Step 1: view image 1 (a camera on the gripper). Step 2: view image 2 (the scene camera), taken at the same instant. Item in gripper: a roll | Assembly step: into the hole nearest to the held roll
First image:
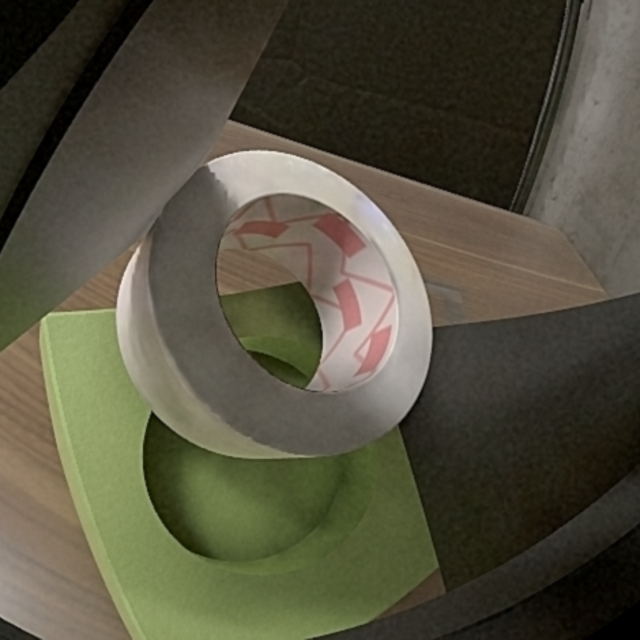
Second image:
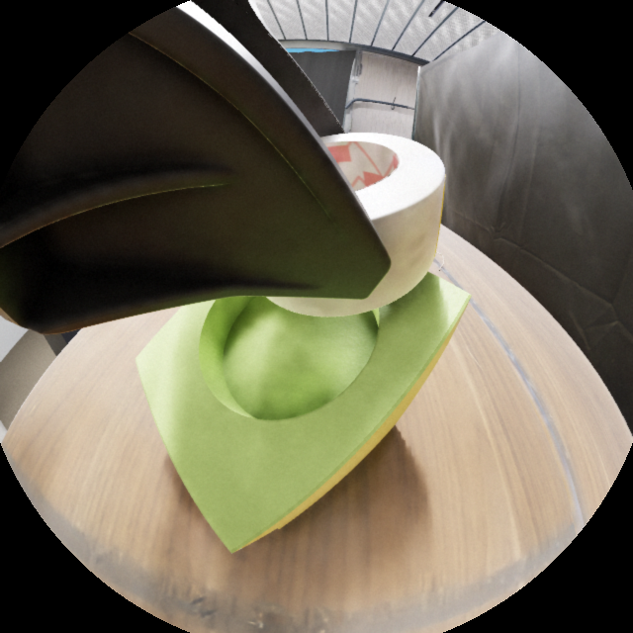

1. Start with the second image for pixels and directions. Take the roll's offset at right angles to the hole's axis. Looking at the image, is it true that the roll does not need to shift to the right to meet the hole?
Yes
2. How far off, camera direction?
15.7 mm too far from the camera.
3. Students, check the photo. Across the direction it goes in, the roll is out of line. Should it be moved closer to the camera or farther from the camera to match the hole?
Closer
